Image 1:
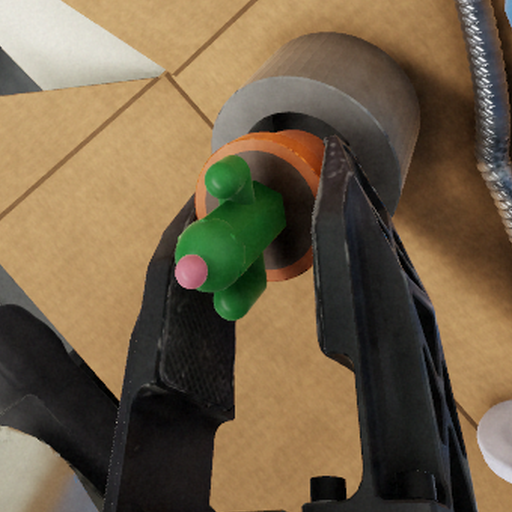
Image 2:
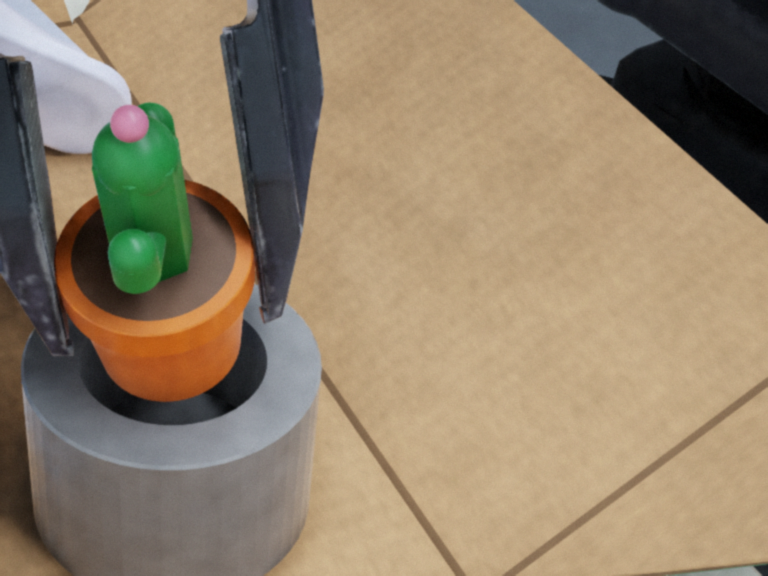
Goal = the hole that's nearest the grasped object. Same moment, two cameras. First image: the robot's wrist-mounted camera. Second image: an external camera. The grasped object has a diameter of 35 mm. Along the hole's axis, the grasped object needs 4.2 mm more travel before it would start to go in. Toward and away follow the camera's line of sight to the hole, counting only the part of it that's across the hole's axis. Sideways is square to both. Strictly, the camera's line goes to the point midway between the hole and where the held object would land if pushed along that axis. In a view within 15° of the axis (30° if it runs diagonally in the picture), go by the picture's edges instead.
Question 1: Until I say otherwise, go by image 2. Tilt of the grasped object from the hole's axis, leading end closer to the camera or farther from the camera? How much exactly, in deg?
farther, 15°
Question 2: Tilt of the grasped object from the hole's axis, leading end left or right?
right
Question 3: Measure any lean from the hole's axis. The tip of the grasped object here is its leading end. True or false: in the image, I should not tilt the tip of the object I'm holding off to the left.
False
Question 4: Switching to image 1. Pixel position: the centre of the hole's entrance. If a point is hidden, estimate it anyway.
(299, 168)
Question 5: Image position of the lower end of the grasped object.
(296, 176)
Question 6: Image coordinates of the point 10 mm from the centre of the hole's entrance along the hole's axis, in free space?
(288, 187)
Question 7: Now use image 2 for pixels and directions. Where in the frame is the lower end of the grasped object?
(170, 341)
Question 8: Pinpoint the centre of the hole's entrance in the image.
(173, 358)
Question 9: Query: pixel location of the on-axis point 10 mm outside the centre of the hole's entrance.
(173, 319)
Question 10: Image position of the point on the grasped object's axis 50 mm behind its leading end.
(139, 176)
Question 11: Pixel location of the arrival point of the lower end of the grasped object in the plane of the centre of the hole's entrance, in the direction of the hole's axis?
(170, 357)
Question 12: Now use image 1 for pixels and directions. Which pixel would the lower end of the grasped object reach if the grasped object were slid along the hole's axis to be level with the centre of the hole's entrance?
(301, 168)
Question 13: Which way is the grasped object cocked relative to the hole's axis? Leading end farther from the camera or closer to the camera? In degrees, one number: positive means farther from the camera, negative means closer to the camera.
14
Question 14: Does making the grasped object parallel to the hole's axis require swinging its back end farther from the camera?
yes
